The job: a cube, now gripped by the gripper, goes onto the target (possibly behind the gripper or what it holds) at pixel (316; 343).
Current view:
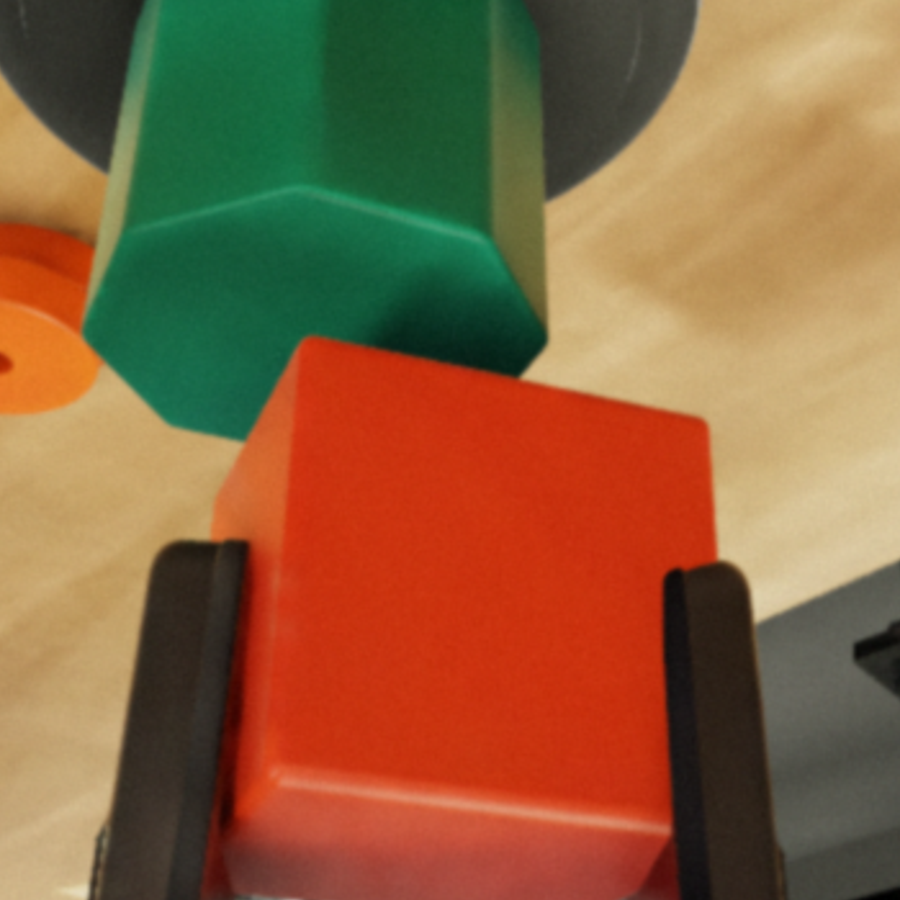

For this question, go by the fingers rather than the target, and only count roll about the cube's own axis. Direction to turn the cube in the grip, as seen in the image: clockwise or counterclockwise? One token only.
counterclockwise

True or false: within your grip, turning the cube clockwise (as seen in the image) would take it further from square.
True

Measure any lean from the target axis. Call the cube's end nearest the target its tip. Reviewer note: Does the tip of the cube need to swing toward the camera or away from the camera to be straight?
The tip needs to swing 2.4° away from the camera.

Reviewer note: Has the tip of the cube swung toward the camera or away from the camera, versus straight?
The tip has swung 2.4° toward the camera.

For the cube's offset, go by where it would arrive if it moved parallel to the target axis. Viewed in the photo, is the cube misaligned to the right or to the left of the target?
Right

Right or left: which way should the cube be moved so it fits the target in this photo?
left

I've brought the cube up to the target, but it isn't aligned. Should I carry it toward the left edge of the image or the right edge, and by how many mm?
The left edge, 12 mm
